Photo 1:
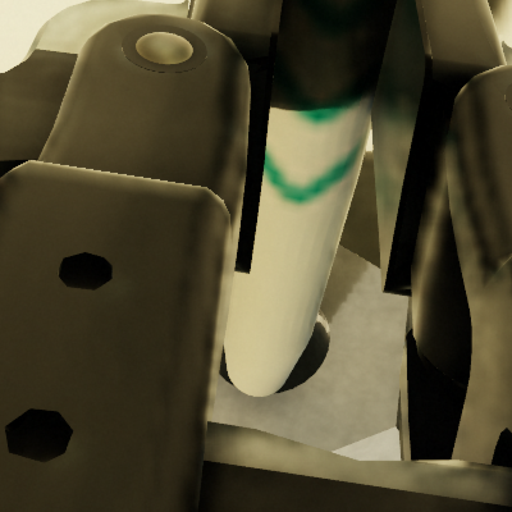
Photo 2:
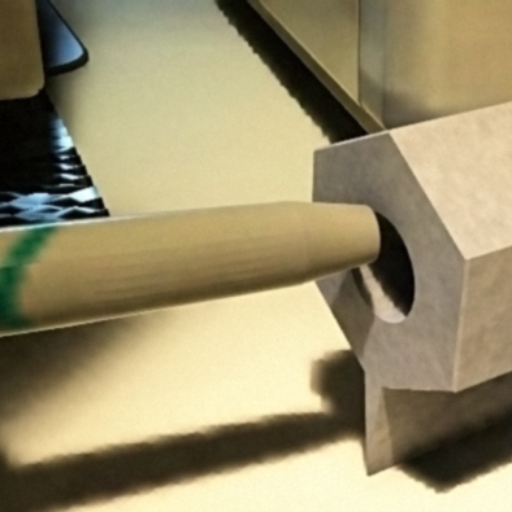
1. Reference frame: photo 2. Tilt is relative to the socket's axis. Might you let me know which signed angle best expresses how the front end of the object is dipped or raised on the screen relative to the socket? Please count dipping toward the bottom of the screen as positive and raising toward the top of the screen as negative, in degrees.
+8°
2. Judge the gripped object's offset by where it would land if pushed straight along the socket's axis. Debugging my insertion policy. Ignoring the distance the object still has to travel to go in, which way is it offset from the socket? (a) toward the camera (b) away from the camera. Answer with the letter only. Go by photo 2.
a
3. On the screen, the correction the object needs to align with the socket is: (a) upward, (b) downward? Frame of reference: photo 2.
(b) downward
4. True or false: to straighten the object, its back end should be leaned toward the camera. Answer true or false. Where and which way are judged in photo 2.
true
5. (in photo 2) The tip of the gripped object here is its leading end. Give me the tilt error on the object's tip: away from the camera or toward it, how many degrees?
Toward the camera, 10°
